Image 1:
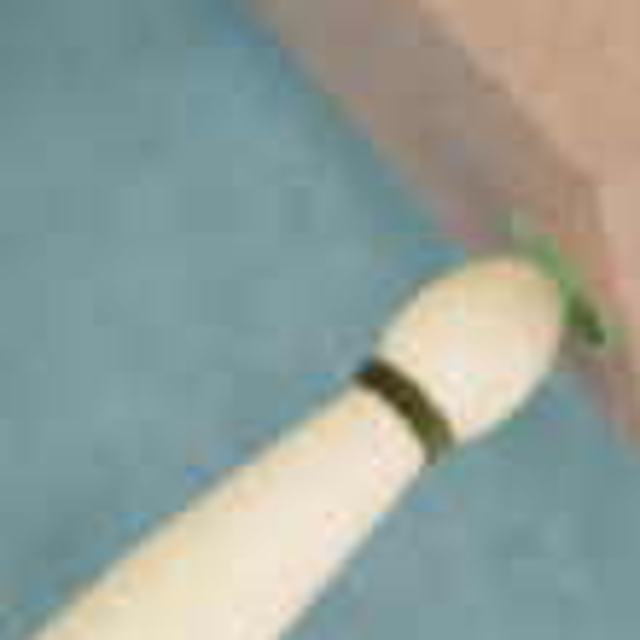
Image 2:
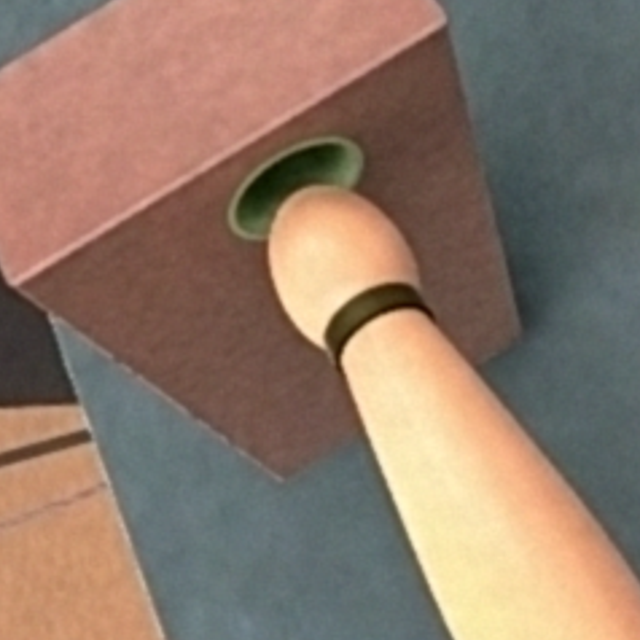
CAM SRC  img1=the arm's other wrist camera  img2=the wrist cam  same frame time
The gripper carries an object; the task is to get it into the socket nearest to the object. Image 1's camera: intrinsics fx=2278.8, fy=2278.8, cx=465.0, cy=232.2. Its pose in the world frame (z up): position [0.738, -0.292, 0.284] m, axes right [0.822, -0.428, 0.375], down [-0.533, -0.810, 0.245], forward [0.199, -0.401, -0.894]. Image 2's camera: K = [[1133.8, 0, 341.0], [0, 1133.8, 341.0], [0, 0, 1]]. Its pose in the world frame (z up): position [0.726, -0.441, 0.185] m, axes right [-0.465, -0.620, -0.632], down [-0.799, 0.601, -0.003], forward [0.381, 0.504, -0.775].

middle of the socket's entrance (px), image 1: (560, 286)
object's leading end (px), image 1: (545, 277)
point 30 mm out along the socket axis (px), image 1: (298, 460)
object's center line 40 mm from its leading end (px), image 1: (240, 564)
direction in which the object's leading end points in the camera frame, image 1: [0.70, -0.64, 0.31]
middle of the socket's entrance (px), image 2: (296, 190)
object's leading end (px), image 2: (302, 202)
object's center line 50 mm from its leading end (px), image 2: (537, 596)
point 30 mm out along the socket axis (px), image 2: (436, 423)
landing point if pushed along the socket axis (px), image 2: (300, 198)
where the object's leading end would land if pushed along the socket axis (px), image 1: (550, 274)
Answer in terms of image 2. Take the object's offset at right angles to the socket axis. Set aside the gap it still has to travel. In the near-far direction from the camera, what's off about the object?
It's too far from the camera.
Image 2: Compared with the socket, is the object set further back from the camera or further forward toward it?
Further back
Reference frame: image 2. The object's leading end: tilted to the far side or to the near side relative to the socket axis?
far side
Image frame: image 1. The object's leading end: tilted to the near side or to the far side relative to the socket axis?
far side
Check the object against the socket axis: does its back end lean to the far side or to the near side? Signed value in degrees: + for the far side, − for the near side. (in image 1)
-6
